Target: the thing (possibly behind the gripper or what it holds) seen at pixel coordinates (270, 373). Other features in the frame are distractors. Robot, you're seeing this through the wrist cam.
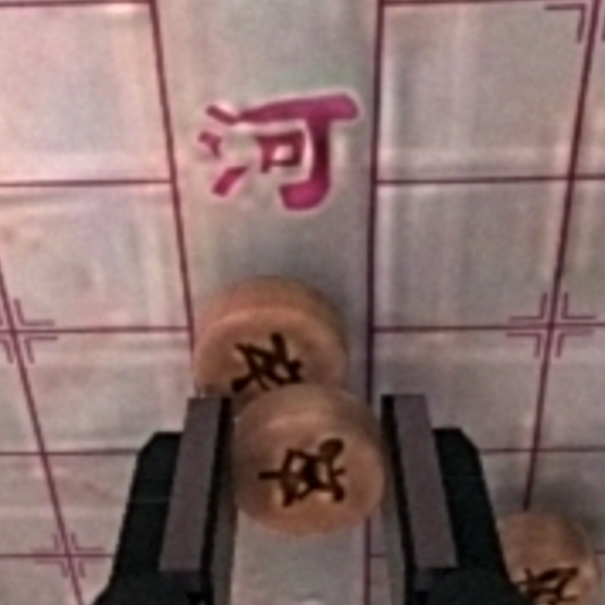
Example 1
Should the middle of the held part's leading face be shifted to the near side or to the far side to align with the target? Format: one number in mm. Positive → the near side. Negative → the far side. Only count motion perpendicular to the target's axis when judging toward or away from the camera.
11.5
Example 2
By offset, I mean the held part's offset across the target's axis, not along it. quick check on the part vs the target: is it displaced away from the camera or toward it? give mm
away from the camera, 11.5 mm
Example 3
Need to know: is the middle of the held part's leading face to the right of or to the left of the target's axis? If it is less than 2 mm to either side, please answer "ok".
Right
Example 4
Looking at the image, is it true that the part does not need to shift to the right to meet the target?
Yes
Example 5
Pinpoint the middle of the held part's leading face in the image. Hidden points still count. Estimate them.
(308, 440)
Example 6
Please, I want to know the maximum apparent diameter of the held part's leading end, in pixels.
154
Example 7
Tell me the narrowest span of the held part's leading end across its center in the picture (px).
119
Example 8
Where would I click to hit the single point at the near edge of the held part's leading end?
(310, 378)
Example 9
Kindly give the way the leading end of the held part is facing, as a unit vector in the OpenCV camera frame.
[0.01, -0.47, 0.88]
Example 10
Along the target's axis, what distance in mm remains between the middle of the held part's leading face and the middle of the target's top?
3.0 mm
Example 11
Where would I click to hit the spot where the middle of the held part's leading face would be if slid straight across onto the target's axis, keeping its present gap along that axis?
(269, 386)
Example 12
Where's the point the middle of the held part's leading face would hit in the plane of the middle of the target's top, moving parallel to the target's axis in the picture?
(308, 426)
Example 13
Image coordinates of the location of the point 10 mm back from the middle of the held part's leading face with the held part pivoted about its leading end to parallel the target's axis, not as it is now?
(307, 487)
